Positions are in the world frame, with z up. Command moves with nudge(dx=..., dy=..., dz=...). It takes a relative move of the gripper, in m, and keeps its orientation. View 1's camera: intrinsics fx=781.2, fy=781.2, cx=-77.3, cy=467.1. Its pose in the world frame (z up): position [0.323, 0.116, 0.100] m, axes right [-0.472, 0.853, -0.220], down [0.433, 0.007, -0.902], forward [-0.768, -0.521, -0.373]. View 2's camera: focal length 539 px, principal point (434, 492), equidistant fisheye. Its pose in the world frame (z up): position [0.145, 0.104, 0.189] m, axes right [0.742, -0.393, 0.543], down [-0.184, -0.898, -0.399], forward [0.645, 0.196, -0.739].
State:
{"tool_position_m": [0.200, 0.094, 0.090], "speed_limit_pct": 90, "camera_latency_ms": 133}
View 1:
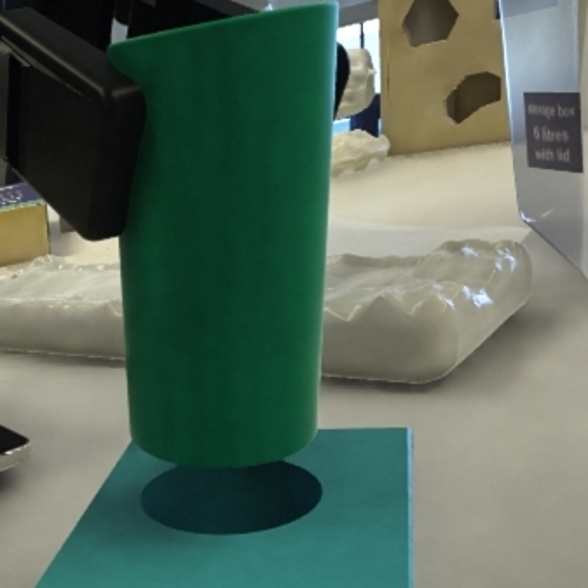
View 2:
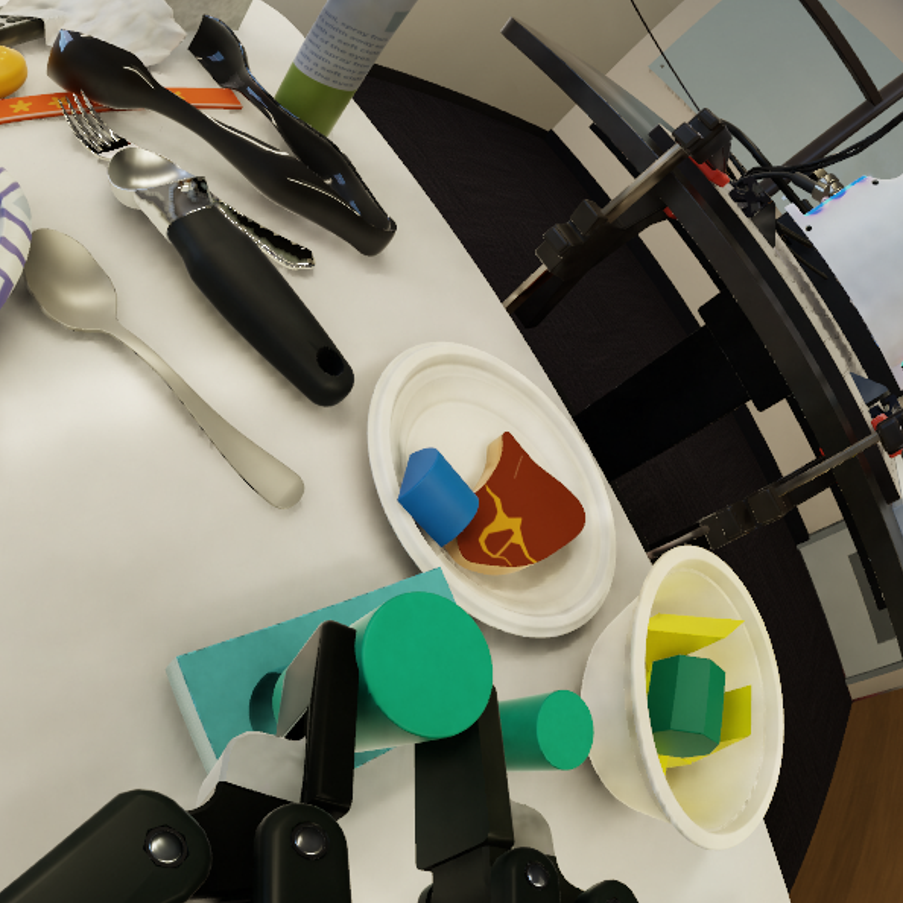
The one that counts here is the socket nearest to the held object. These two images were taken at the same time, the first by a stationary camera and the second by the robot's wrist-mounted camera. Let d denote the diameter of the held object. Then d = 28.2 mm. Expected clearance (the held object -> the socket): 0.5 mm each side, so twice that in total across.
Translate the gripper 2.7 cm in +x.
nudge(dx=0.027, dy=0.000, dz=0.000)
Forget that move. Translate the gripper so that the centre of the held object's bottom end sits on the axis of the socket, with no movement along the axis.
nudge(dx=-0.003, dy=0.000, dz=0.000)
